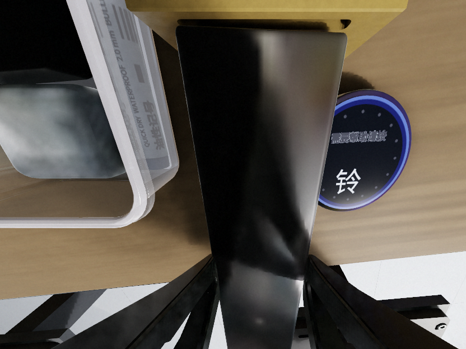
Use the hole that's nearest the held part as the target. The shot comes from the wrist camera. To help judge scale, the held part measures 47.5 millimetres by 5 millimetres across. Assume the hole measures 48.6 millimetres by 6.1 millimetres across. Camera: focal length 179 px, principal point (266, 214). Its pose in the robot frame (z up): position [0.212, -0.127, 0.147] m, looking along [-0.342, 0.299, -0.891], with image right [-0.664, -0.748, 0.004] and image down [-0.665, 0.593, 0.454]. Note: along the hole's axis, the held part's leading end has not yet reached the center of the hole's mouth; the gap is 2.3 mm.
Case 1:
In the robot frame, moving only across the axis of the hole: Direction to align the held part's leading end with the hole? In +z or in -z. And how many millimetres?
-z, 3.1 mm
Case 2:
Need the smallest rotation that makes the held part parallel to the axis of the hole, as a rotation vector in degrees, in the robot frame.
[2, 2, 1]
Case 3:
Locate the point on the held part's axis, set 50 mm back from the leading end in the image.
(261, 196)
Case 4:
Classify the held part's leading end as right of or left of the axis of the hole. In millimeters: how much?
left, 0.4 mm
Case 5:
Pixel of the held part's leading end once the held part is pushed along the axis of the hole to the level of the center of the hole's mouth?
(262, 19)
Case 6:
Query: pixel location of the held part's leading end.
(263, 30)
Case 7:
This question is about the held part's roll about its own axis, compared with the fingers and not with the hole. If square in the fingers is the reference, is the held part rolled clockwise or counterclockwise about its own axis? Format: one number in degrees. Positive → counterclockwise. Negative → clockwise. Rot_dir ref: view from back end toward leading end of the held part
-1
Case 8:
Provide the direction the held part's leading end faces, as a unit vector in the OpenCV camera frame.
[0.02, -0.87, -0.49]
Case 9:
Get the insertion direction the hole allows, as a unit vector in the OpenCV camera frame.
[0.00, -0.89, -0.45]
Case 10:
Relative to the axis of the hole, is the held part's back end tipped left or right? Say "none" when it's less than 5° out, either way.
none
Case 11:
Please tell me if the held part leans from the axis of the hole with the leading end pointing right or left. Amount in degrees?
right, 1°
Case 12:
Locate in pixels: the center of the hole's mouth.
(264, 24)
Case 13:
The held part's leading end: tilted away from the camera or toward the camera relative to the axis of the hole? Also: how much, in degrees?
toward, 2°
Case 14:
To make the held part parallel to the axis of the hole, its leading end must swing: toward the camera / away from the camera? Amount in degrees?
away, 2°
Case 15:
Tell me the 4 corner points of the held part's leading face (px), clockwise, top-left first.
(172, 22), (350, 30), (343, 37), (179, 30)
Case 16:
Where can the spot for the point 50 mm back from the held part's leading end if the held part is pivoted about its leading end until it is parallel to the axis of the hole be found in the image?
(264, 198)
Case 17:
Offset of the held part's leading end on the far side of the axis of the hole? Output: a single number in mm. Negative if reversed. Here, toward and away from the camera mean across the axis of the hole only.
-3.1
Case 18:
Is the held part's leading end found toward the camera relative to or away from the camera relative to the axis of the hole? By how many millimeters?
toward, 3.1 mm
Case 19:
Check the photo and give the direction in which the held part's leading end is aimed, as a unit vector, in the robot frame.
[0.73, -0.68, 0.04]
